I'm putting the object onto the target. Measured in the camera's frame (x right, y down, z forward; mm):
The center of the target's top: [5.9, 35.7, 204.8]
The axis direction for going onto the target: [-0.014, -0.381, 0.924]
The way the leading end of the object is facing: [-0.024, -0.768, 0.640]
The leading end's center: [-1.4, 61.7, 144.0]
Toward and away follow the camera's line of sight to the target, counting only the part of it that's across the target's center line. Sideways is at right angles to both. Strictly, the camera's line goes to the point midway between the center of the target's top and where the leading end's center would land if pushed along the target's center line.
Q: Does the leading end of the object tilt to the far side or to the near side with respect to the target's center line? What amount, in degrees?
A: 28° to the near side
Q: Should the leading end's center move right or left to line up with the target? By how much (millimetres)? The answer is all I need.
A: 8.2 mm right
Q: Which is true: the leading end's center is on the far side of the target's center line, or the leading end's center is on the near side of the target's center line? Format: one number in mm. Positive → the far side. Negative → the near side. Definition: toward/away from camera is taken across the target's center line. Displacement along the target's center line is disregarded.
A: +0.5
